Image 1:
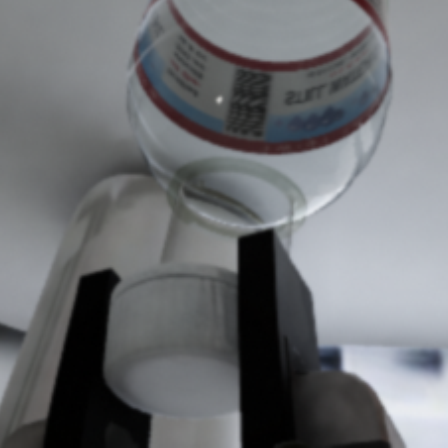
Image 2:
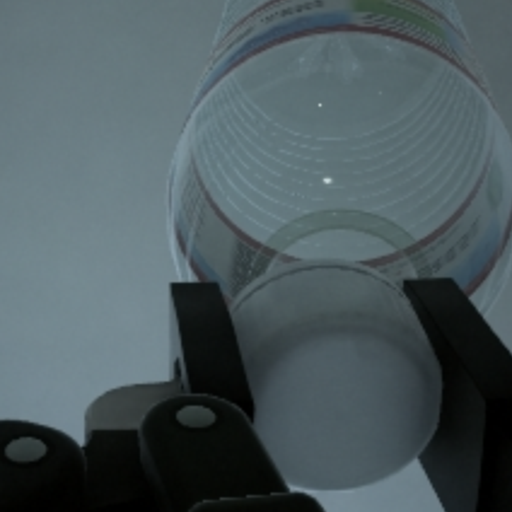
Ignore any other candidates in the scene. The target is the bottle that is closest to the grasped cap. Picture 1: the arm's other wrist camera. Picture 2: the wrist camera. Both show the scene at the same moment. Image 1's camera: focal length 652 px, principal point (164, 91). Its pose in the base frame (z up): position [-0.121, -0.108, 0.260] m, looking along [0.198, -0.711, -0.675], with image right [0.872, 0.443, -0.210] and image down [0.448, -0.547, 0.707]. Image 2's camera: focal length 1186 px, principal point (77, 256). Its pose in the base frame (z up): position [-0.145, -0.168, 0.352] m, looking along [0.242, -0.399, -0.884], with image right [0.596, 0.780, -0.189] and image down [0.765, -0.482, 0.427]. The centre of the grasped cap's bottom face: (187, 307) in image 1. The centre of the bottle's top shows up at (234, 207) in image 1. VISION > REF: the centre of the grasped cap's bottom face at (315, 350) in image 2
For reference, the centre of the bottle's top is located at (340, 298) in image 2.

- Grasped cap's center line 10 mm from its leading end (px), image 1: (186, 359)
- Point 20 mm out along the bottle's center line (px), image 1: (220, 293)
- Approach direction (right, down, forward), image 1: [0.21, -0.71, 0.68]
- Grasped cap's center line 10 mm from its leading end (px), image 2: (328, 388)
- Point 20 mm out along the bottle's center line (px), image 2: (341, 362)
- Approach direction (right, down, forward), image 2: [0.19, -0.43, 0.88]
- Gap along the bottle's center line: 25.0 mm
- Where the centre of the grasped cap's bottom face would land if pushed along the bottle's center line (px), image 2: (317, 271)
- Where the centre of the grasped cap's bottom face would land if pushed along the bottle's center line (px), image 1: (209, 196)
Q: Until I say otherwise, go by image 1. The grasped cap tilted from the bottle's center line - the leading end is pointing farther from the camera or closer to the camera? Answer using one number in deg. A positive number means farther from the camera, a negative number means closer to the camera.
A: 6
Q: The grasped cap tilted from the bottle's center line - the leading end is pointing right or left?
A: Left
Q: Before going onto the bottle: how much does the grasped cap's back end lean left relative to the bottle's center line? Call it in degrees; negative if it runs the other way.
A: -8
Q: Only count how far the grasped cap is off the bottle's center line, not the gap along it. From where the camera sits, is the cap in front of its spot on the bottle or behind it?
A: in front
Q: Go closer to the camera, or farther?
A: Farther.
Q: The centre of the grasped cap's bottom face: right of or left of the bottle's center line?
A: Left
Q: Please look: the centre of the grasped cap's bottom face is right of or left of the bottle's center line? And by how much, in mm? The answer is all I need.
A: Left, 5.5 mm
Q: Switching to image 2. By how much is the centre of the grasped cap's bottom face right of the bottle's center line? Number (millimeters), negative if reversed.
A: -3.5
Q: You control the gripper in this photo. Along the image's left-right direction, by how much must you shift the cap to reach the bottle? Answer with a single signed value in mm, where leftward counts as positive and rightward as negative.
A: -3.5 mm
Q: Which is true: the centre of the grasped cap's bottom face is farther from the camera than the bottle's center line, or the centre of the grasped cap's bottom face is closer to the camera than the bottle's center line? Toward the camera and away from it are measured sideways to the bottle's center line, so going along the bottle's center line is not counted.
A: Closer
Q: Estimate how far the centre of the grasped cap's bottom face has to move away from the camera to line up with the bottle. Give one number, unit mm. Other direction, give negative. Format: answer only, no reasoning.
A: 4.8
